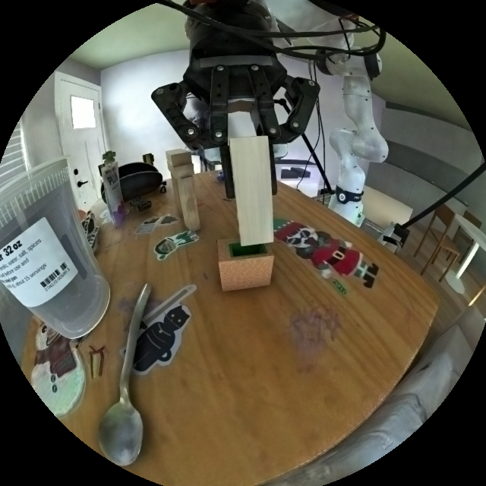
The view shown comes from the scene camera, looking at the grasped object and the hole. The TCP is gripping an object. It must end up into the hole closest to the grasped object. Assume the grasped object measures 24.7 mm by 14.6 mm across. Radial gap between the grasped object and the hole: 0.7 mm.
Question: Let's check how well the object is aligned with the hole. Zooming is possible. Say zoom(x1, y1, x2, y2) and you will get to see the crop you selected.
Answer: zoom(160, 110, 340, 290)
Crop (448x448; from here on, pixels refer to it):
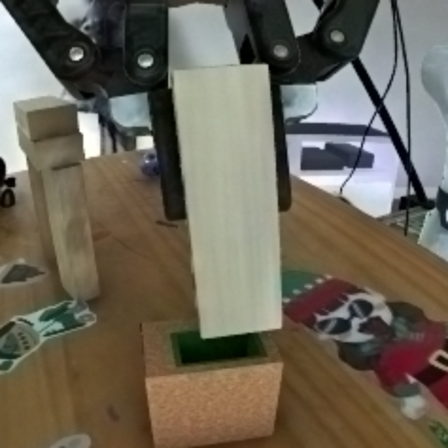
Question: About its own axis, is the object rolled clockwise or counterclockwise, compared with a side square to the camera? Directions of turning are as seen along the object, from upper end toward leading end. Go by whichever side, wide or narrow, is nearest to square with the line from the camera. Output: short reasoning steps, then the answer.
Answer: Across its leading end, its midline runs from (199, 329) to (276, 319)
Square to the camera, that would run from (198, 326) to (277, 321)
So it's rolled about 8° counterclockwise
So: counterclockwise
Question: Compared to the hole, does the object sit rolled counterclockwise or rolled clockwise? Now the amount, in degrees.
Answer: clockwise, 3 degrees
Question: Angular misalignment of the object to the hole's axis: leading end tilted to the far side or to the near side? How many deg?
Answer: near side, 10 degrees
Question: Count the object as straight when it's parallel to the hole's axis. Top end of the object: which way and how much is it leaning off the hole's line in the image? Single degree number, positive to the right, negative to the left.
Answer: -6°
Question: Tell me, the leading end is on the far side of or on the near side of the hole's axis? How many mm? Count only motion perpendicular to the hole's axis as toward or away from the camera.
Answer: near side, 4.6 mm
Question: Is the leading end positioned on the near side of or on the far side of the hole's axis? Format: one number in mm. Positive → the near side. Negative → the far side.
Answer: 4.6
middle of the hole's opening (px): (217, 344)
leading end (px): (238, 324)
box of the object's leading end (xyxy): [197, 309, 282, 340]
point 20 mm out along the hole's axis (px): (218, 293)
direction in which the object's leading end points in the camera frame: [0.10, 0.89, 0.45]
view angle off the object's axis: 64 degrees
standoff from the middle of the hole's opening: 12.1 mm
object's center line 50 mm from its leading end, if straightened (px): (244, 165)
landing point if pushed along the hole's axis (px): (237, 353)
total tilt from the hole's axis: 11 degrees
